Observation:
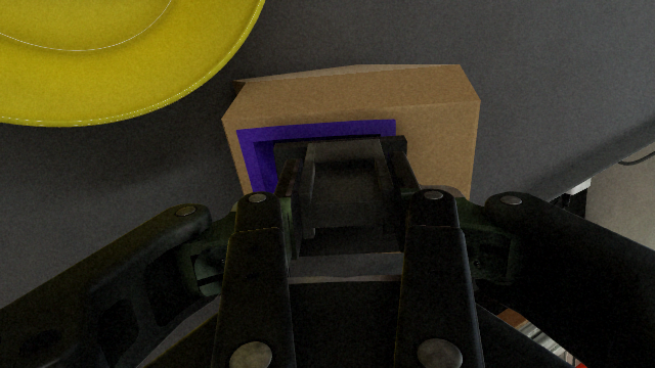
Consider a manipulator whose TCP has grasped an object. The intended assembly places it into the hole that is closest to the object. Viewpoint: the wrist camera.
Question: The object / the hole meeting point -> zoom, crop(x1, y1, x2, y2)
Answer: crop(180, 18, 530, 368)
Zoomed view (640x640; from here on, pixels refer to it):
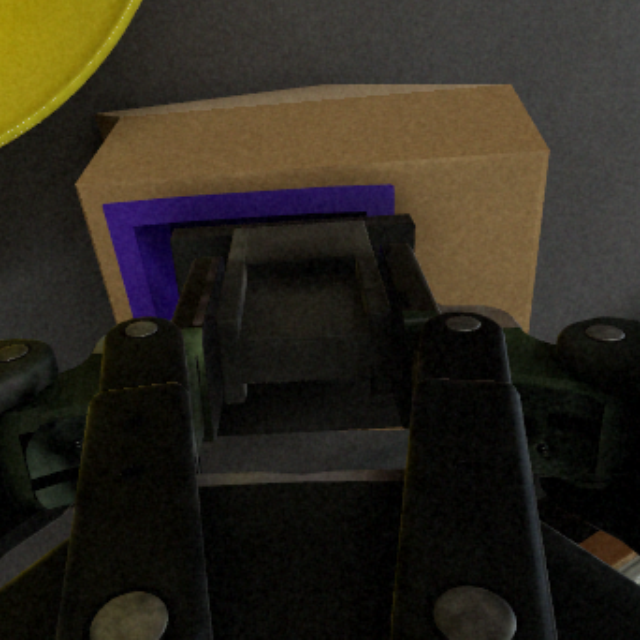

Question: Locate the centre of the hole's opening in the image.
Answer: (262,317)

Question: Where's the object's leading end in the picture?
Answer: (298,331)

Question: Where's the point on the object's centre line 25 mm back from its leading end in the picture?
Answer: (299,379)

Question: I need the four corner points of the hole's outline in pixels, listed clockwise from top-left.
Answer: (132,224), (367,209), (374,398), (178,404)

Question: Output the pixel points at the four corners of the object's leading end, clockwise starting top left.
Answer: (174,228), (410,212), (408,422), (202,432)

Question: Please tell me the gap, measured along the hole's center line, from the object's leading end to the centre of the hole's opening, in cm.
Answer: 1.08

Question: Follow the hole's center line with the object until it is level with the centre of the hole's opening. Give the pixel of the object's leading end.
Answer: (300,307)

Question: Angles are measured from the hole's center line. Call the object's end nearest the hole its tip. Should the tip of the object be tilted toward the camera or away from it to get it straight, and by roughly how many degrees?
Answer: Toward the camera, 11°

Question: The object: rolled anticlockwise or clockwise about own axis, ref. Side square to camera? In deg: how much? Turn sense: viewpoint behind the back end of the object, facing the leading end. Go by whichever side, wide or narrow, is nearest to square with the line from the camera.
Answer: 2 deg anticlockwise

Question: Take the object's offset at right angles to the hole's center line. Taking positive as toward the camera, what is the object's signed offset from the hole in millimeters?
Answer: +5.2 mm

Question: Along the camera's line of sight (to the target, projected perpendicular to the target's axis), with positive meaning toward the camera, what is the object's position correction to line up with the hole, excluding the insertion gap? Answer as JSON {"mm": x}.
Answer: {"mm": -5.2}

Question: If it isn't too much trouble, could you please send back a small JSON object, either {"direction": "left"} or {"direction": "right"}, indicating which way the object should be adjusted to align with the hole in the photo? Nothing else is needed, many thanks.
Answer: {"direction": "left"}

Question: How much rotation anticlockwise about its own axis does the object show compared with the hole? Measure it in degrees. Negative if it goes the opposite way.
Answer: -2

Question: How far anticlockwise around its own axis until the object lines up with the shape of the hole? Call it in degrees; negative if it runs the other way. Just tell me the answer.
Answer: 2

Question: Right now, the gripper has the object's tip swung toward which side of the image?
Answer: Left

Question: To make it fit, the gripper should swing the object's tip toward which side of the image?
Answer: Right
